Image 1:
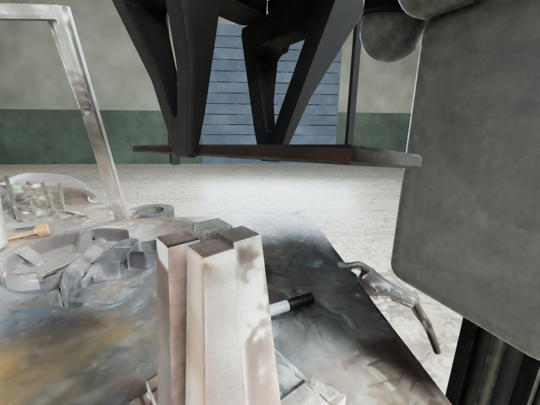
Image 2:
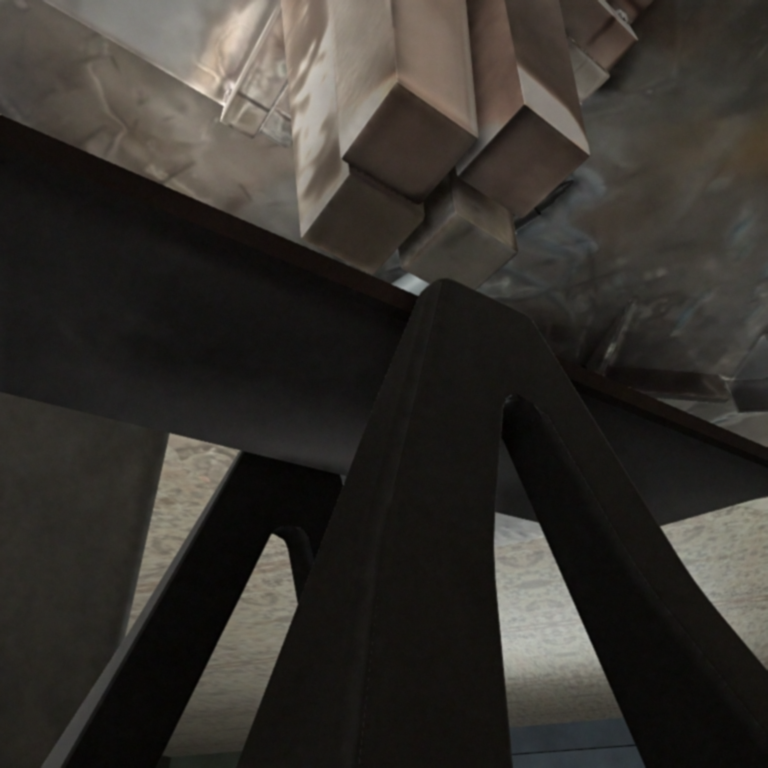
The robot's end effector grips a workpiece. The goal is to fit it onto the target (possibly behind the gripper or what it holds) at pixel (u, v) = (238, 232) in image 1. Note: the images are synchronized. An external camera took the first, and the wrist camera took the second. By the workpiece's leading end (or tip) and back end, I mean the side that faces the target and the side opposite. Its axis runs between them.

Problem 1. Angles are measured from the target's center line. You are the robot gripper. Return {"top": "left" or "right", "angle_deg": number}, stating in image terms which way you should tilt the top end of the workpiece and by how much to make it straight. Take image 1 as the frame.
{"top": "left", "angle_deg": 4}
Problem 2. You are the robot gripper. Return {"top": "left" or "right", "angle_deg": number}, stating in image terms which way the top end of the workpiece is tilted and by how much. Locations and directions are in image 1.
{"top": "right", "angle_deg": 4}
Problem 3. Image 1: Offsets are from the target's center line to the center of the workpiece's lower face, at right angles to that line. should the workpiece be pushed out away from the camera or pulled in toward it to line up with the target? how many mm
pushed out away from the camera, 0.8 mm
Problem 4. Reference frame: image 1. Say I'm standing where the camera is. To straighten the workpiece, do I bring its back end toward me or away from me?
Toward
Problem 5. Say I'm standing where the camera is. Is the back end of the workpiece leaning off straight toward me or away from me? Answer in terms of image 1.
Away
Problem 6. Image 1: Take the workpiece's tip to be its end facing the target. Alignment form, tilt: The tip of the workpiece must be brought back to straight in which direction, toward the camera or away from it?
The tip must be brought back 7° away from the camera.
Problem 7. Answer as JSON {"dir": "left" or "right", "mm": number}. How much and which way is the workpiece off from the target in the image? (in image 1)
{"dir": "left", "mm": 2.4}
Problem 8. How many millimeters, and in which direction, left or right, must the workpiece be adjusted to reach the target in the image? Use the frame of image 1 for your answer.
2.4 mm, right
